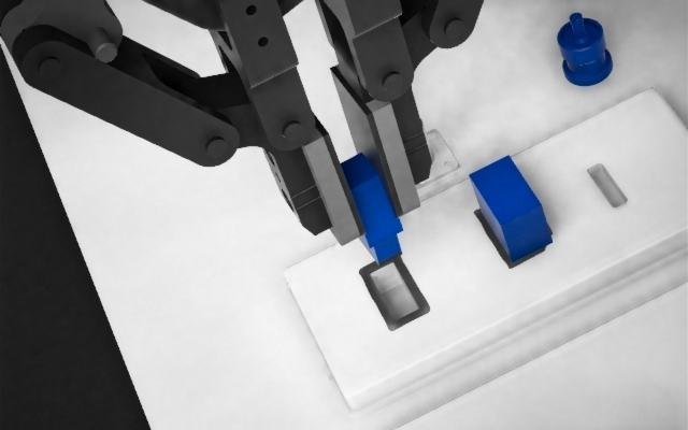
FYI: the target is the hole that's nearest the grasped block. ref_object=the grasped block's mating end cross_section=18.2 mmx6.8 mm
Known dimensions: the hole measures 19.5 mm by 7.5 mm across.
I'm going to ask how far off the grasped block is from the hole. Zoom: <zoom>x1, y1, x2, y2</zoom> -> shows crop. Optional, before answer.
<zoom>280, 130, 520, 370</zoom>
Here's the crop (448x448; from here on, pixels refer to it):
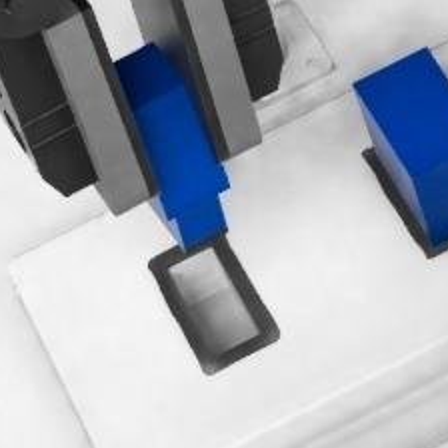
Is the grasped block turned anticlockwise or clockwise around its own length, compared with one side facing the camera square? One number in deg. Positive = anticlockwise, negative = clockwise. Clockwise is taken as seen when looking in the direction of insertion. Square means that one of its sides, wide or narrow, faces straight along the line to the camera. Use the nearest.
16
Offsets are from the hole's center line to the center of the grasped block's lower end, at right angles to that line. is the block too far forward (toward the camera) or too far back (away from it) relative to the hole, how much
too far forward, 0.9 mm
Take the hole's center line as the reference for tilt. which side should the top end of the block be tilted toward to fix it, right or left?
left
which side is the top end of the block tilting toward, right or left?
right
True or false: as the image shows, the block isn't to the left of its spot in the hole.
True
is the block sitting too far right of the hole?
yes
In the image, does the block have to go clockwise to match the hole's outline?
Yes.
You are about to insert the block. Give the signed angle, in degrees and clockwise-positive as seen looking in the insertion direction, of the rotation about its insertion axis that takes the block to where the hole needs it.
+6°
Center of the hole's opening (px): (212,299)
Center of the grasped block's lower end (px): (177,203)
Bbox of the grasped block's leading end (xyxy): [126, 152, 229, 255]
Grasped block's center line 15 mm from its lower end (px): (156,132)
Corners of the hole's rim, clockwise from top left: (164,265), (210,242), (261,333), (214,357)
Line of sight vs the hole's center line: 40 degrees
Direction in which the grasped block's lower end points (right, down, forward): [0.20, 0.65, 0.73]
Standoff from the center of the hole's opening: 23.2 mm
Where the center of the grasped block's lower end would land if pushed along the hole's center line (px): (218,301)
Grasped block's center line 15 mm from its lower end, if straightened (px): (149,135)
